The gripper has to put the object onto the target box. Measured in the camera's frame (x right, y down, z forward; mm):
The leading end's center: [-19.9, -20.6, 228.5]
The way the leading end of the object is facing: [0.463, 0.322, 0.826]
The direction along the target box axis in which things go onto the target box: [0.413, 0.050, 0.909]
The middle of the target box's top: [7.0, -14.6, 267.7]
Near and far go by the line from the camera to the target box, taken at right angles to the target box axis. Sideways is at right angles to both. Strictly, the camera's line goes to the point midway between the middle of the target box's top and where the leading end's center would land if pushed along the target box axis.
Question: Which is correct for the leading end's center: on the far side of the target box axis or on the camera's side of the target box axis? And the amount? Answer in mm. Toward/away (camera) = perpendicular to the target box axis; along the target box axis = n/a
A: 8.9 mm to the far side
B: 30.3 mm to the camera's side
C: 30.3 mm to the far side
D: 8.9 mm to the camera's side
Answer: A
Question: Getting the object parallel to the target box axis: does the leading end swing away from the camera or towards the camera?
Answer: away
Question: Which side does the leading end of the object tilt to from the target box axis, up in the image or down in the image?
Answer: down
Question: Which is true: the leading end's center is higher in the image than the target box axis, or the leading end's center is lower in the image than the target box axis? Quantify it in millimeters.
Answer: 1.4 mm higher
